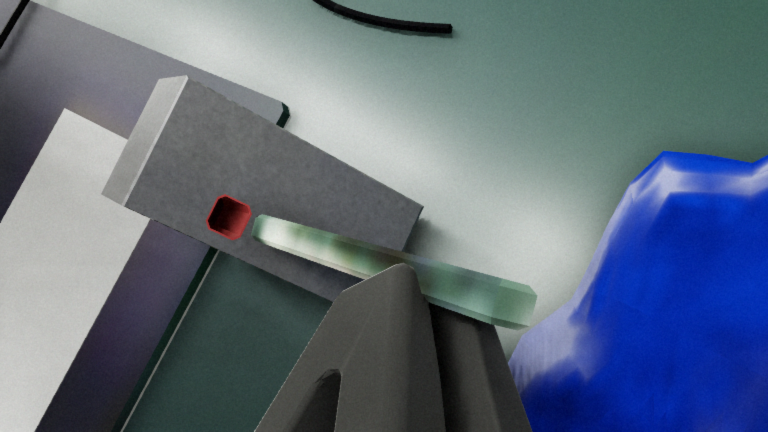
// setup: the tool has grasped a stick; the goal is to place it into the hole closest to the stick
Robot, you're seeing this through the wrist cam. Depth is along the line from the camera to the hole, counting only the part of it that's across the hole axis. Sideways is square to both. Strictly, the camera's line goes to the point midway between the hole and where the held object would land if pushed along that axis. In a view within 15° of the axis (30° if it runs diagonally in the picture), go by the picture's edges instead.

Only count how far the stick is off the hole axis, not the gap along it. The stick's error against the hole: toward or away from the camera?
Away
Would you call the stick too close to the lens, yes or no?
No
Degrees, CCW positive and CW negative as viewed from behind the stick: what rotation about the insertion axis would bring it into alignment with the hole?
-11°
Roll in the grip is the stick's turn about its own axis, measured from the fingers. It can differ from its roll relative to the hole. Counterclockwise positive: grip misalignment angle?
+13°
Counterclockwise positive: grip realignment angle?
-13°
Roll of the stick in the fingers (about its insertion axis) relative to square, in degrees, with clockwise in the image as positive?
-13°
